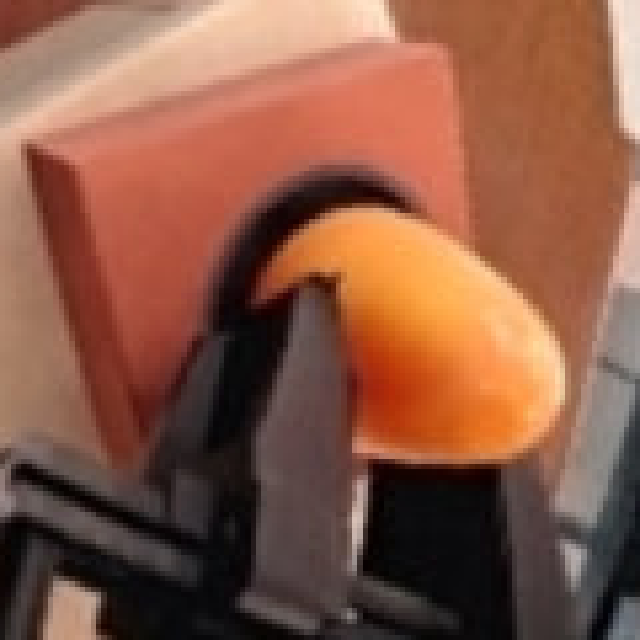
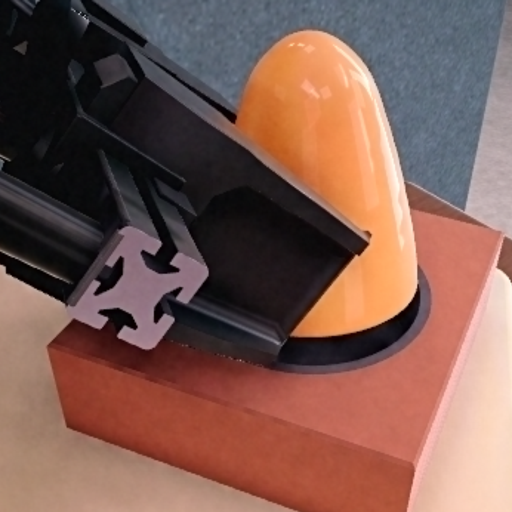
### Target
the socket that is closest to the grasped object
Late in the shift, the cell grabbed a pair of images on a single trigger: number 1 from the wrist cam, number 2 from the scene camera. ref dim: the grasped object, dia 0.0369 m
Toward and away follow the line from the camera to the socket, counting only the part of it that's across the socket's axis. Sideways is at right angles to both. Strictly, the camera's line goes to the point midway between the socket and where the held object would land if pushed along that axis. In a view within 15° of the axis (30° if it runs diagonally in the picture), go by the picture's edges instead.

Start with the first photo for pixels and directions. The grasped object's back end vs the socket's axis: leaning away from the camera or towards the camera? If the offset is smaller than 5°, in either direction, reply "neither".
towards

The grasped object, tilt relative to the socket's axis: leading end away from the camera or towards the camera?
away
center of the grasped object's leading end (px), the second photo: (315, 287)
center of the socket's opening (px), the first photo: (331, 310)

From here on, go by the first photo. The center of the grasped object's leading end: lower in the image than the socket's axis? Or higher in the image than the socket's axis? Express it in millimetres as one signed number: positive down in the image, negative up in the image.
0.3
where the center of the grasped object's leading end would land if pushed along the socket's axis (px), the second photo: (314, 297)
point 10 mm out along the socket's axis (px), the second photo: (311, 243)
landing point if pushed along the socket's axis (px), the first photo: (344, 318)
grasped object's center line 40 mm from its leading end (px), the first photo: (511, 393)
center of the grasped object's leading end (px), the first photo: (352, 322)

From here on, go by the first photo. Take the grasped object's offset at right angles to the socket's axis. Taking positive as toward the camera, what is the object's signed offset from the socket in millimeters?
-3.1 mm
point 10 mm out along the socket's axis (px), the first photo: (370, 328)

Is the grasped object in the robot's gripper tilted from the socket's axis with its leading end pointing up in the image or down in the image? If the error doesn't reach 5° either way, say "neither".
neither
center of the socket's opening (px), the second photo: (308, 287)
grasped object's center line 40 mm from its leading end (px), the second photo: (309, 65)

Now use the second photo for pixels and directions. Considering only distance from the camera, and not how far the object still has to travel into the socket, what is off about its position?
It is too close to the camera

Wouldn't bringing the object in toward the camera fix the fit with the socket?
No
